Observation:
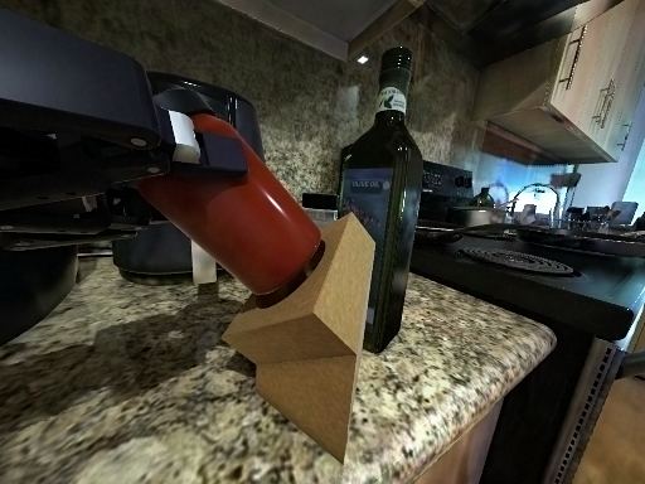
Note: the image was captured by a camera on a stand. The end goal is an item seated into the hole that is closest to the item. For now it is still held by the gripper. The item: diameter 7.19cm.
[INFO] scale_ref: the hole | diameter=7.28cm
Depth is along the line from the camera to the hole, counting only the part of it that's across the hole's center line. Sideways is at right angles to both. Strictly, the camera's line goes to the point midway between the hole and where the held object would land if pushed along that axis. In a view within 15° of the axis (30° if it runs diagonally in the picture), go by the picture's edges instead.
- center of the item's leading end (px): (288, 261)
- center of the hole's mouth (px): (290, 270)
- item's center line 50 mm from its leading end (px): (243, 215)
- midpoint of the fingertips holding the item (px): (231, 186)
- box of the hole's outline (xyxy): [255, 239, 325, 308]
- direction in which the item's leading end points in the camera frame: [0.61, 0.71, 0.34]
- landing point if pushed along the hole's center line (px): (293, 266)
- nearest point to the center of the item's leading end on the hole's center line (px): (285, 265)

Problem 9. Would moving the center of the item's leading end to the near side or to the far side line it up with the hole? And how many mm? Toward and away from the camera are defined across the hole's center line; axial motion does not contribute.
Hard to tell from this view: somewhere between 8 mm to the near side and 6 mm to the far side. A closer look or another angle would help.
